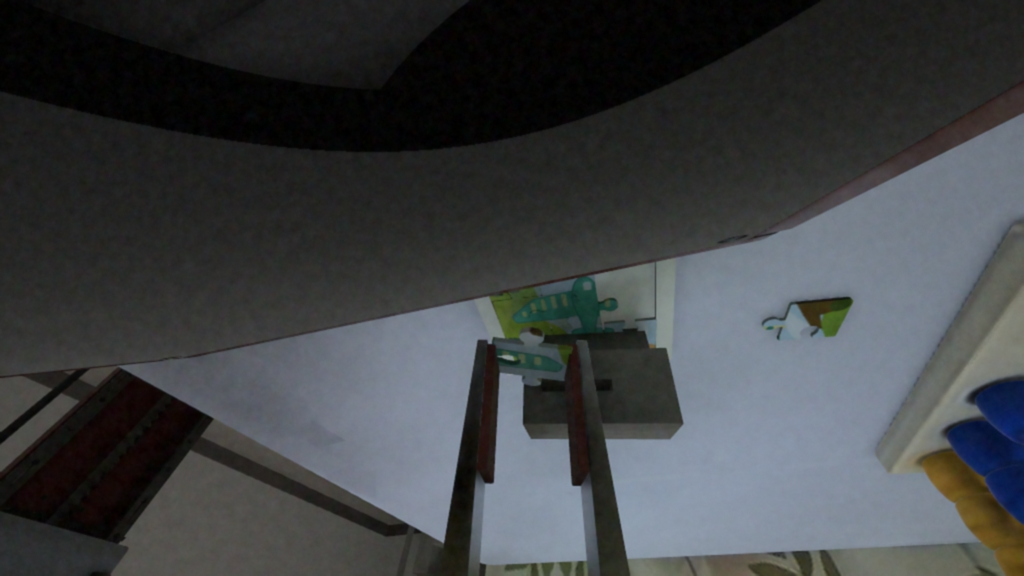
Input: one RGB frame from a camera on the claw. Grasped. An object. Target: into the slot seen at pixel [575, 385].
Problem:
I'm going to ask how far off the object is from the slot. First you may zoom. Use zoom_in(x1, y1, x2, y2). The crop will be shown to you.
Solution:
zoom_in(380, 230, 630, 480)
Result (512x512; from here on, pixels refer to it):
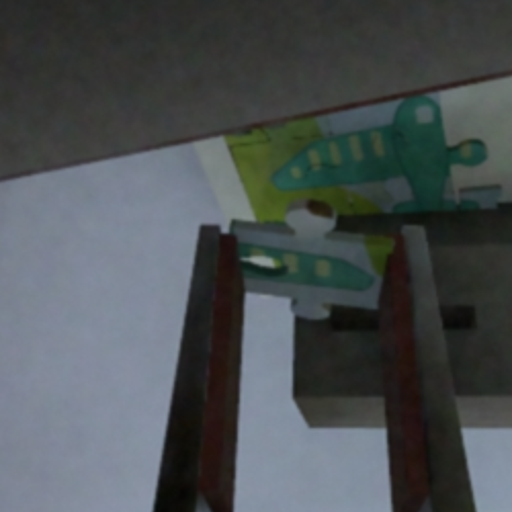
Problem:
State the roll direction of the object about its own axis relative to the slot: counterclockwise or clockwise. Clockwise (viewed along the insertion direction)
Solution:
Clockwise
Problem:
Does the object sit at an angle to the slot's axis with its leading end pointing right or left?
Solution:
Left
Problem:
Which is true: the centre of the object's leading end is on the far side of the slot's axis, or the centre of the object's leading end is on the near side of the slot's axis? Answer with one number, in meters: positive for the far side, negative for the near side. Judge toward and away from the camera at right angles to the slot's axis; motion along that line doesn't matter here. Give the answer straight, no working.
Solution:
0.0040
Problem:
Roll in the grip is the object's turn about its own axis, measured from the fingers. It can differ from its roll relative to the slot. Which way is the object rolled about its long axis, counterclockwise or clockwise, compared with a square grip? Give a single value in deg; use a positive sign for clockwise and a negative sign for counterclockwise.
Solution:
7
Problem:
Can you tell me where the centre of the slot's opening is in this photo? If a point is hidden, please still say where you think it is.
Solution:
(400, 318)
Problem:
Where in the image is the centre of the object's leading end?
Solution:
(310, 314)
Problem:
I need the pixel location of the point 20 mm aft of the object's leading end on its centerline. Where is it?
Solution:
(310, 277)
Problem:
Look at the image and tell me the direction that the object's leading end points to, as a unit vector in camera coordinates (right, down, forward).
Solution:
[0.04, 0.58, 0.81]
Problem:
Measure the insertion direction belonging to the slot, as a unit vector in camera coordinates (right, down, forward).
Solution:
[0.17, 0.56, 0.81]
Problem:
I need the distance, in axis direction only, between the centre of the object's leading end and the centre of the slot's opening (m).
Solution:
0.0020
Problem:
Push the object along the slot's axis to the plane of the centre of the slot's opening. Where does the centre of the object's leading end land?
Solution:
(311, 317)
